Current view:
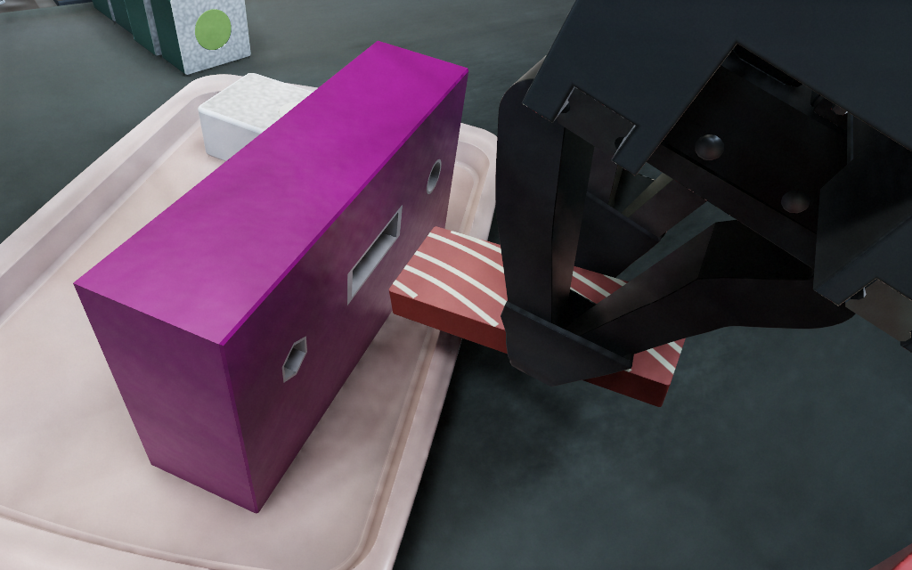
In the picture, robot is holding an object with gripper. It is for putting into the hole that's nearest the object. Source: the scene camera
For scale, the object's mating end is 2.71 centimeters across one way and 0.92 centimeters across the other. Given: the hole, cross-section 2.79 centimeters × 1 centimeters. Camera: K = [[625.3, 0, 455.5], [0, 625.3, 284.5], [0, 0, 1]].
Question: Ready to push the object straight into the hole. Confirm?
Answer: Not yet. Swing the object's back end 2 deg toward the bottom of the picture and 9 deg further from the camera, pivoting on its leading end. Twist it 5 deg clockwise, as seen from its back end. Then slide it straight in.

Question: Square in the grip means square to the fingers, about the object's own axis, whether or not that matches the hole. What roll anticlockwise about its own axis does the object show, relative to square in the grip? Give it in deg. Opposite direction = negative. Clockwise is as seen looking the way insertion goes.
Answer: 6
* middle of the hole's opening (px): (376, 252)
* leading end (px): (413, 268)
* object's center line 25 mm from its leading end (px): (496, 294)
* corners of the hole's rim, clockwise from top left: (398, 211), (396, 237), (351, 297), (352, 270)
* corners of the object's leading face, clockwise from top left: (434, 225), (436, 249), (390, 313), (386, 289)
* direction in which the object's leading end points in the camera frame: [-0.90, -0.29, 0.33]
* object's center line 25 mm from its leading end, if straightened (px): (497, 299)
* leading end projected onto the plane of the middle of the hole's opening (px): (375, 254)
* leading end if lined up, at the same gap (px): (413, 266)
